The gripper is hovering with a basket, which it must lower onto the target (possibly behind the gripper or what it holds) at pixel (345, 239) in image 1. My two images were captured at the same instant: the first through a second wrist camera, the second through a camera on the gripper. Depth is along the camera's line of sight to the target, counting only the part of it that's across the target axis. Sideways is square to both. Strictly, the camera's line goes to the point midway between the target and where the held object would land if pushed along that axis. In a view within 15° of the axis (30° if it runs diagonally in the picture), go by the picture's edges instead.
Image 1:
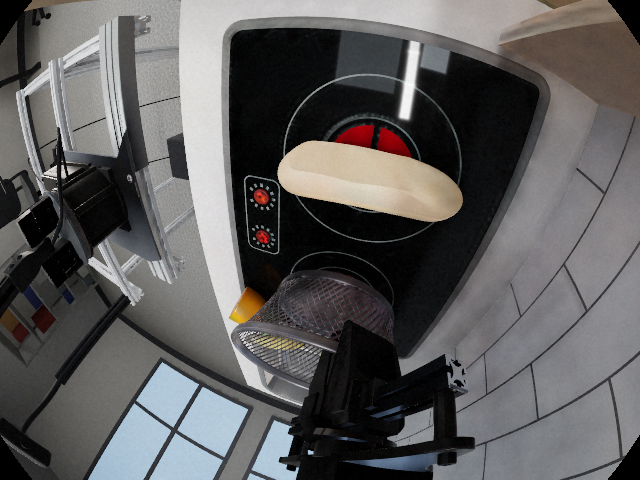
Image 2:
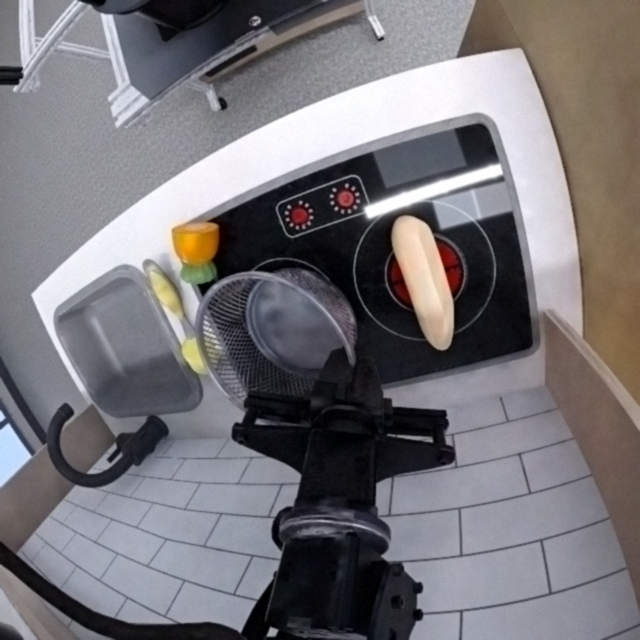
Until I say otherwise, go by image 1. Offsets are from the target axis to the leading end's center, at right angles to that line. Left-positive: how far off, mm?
-10 mm
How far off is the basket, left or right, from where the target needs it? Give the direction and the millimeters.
10 mm right
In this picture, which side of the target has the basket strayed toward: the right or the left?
It has strayed toward the right.
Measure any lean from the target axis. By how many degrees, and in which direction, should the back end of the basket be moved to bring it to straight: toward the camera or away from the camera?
7.5°, toward the camera
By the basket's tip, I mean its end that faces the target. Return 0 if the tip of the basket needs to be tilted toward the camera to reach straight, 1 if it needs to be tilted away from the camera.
1
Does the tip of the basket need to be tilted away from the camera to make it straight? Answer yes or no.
yes
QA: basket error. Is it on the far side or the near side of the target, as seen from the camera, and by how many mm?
Far side, 36 mm
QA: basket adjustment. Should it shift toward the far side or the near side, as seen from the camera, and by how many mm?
Near side, 36 mm
